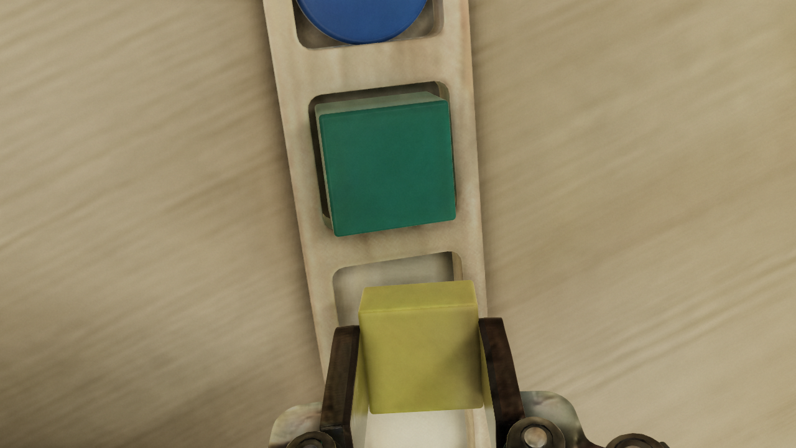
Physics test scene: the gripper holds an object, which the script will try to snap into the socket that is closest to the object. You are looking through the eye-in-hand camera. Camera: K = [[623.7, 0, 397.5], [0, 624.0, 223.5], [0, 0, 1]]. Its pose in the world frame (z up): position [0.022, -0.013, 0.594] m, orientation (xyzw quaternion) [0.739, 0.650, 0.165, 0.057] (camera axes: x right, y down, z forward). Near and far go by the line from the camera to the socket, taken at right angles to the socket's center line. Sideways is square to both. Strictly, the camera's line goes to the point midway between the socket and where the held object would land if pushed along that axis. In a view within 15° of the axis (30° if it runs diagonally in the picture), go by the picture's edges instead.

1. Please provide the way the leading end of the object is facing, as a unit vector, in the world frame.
[0.01, 0.21, -0.98]

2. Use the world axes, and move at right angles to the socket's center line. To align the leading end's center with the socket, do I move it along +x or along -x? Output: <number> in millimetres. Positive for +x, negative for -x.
-0.6

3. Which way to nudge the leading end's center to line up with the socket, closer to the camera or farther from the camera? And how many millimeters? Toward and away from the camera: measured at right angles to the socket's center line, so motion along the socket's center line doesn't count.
1.5 mm closer

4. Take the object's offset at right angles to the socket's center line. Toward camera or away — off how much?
1.5 mm away from the camera.

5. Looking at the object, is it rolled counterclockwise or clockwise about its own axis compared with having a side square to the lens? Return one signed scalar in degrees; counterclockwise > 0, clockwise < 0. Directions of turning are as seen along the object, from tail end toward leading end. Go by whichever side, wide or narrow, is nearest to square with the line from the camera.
5

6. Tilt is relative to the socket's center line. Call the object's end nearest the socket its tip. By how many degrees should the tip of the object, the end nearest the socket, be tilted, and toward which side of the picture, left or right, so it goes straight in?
11° to the left

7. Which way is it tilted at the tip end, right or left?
right

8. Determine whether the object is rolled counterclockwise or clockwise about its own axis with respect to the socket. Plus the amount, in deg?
1 degree clockwise

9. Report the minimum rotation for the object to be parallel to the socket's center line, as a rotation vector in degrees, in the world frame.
[-12, 1, 0]
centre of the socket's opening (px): (403, 317)
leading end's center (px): (422, 332)
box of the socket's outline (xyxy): [330, 248, 469, 383]
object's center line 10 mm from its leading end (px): (422, 349)
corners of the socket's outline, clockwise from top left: (330, 269), (461, 248), (469, 361), (347, 383)
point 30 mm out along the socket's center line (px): (423, 367)
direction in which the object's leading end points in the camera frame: [0.04, -0.31, 0.95]
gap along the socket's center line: 10.2 mm
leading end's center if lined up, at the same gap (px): (409, 332)
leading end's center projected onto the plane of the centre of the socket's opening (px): (415, 317)
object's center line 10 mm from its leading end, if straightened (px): (429, 348)
